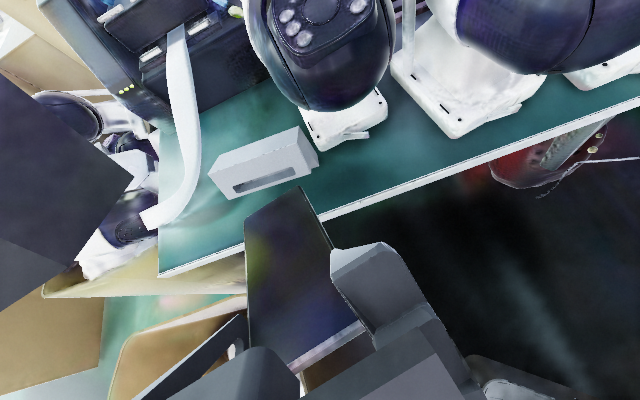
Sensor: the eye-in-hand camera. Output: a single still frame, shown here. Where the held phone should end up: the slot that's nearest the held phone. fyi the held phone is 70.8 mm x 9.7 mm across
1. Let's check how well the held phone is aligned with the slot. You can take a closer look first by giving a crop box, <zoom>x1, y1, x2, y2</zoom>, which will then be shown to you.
<zoom>70, 10, 460, 400</zoom>
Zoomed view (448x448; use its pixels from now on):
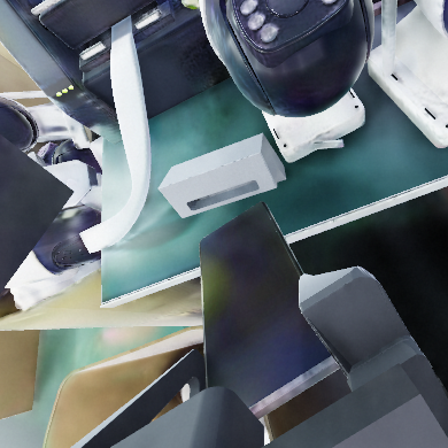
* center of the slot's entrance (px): (222, 196)
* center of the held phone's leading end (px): (233, 223)
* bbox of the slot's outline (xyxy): [185, 179, 260, 211]
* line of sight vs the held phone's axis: 31°
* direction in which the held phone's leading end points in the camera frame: [-0.30, -0.48, 0.82]
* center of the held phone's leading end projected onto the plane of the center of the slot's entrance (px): (235, 212)
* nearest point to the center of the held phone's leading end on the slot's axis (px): (219, 206)

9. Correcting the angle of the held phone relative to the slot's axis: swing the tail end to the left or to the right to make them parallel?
left

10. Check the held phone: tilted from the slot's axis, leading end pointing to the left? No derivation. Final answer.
yes

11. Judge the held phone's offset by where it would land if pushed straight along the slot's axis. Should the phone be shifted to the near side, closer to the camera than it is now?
Yes

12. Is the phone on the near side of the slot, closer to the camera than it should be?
No

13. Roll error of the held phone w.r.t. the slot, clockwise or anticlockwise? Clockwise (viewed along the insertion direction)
anticlockwise

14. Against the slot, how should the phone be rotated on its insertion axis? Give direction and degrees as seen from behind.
Clockwise 6°

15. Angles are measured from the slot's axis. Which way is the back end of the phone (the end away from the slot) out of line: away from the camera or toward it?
Toward it

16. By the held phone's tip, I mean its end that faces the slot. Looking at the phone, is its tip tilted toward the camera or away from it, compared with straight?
away
